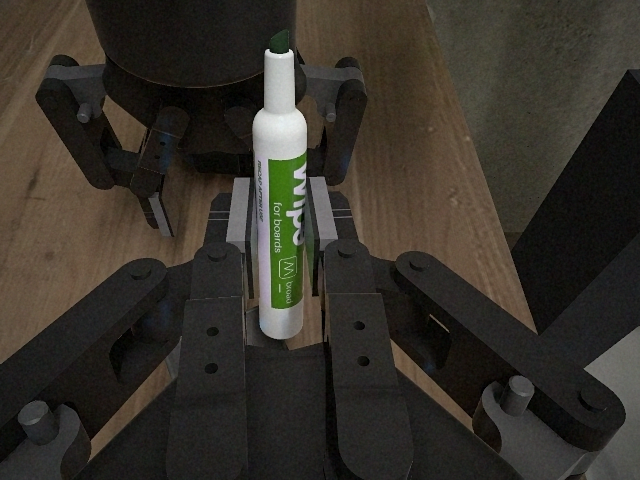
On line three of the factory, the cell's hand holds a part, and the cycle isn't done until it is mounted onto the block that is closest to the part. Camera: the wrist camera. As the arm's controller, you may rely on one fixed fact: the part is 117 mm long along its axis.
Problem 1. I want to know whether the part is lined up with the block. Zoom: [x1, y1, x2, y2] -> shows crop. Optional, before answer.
[30, 100, 410, 480]
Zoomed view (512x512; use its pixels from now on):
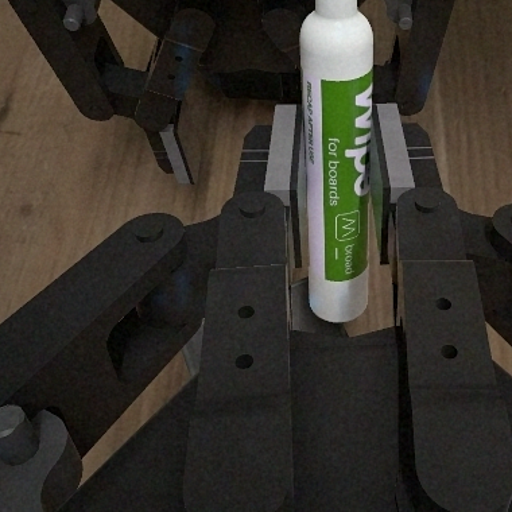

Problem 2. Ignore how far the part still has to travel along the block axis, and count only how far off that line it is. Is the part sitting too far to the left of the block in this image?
No

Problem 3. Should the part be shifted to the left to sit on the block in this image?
Yes

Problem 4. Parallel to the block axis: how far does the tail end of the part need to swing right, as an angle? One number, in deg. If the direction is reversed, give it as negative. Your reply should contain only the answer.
-2

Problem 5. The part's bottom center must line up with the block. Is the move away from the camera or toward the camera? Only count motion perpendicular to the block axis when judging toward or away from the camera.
Toward

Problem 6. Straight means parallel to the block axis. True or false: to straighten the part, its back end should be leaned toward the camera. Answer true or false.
true

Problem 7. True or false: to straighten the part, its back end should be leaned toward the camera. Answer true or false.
true

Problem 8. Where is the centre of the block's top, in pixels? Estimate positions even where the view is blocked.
(275, 364)

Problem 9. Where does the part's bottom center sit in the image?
(338, 300)

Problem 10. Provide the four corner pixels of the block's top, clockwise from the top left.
(174, 330), (317, 271), (382, 400), (224, 478)

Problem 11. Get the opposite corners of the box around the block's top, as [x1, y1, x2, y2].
[174, 271, 382, 478]

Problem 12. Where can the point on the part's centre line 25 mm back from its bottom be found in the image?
(338, 242)

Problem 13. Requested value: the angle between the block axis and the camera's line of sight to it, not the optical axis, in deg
22

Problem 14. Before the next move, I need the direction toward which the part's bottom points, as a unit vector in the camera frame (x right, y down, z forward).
[-0.04, 0.78, 0.63]

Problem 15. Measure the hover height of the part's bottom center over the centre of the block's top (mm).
28.9

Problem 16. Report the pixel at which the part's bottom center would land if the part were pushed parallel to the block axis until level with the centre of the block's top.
(339, 338)

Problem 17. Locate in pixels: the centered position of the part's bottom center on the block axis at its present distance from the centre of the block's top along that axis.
(266, 328)

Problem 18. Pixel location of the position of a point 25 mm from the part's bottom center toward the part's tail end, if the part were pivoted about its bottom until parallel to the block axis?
(337, 259)
